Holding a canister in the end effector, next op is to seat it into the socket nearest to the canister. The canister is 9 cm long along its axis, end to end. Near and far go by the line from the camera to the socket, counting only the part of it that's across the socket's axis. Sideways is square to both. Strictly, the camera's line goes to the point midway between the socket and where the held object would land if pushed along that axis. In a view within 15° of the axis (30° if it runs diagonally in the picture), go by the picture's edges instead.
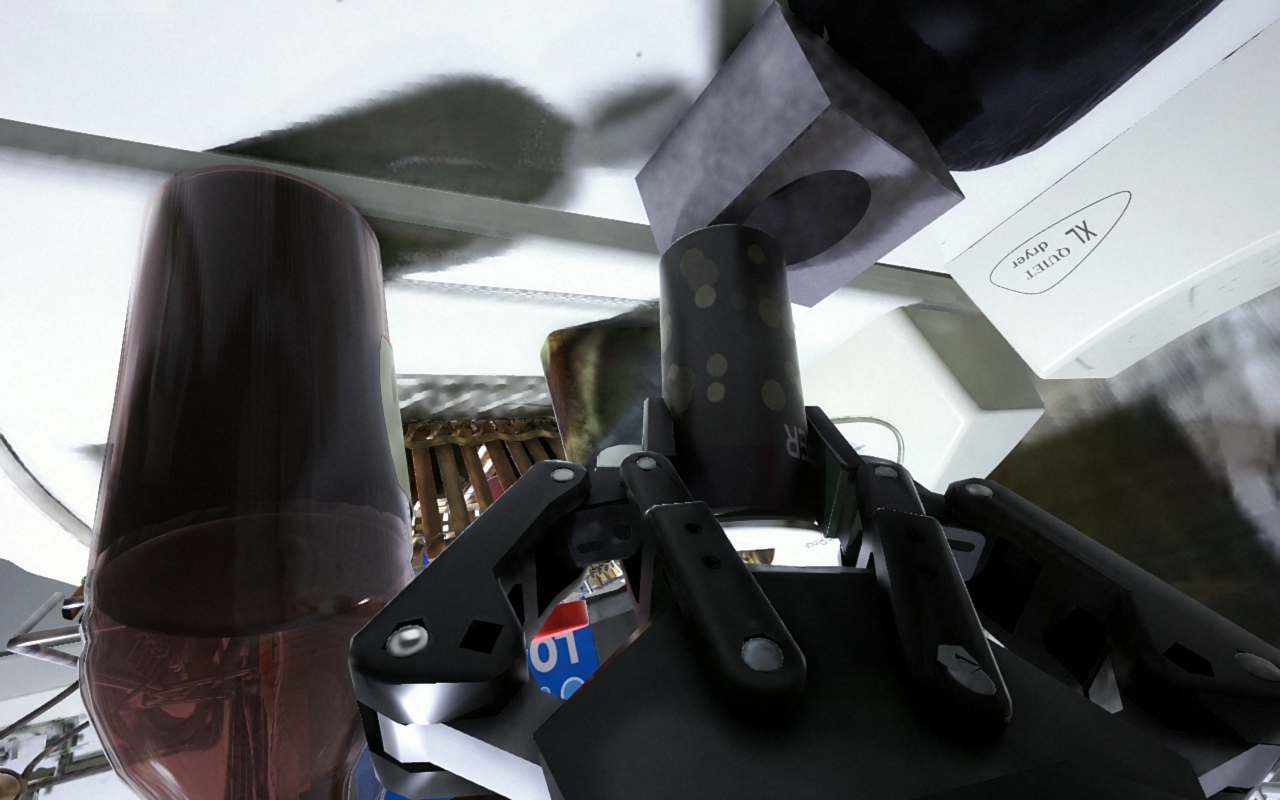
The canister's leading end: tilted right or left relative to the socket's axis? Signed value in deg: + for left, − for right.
-12

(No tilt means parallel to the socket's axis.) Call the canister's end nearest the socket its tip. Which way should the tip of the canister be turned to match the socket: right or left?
Left

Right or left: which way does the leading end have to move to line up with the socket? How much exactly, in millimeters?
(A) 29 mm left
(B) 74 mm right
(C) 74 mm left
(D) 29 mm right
D

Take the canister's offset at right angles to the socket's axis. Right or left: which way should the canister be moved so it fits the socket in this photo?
right

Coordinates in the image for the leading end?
[720, 260]

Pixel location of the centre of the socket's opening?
[803, 223]

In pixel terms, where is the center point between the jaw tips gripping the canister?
[728, 426]

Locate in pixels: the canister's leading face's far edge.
[736, 290]

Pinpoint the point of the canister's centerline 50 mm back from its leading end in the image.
[735, 403]

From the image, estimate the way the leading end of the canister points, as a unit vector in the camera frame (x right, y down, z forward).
[-0.04, -0.93, 0.35]

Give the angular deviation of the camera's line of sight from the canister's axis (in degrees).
56°

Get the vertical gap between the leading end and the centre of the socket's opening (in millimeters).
6 mm

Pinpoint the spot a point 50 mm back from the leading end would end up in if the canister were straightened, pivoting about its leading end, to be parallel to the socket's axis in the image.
[771, 396]

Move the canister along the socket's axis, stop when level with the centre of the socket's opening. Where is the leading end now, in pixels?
[714, 247]
